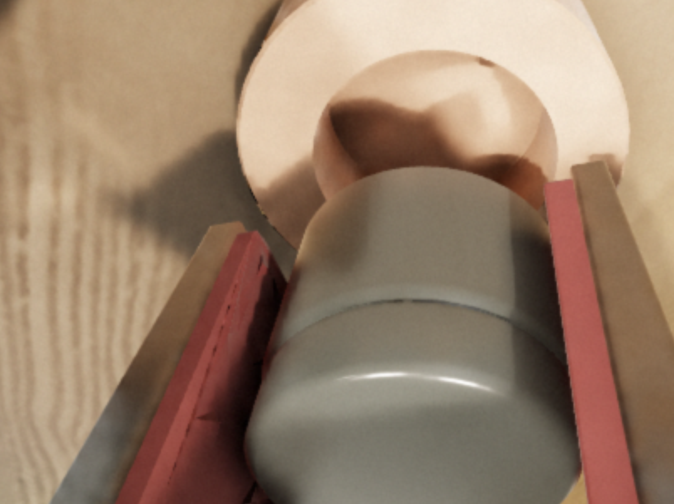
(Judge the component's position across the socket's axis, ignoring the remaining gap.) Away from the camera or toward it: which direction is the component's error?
Away from the camera.
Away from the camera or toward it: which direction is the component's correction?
Toward the camera.
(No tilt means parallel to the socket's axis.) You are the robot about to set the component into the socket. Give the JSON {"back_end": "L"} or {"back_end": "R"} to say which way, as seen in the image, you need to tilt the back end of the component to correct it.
{"back_end": "R"}
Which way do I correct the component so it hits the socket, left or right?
right
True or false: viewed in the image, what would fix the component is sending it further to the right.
True
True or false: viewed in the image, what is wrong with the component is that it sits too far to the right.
False
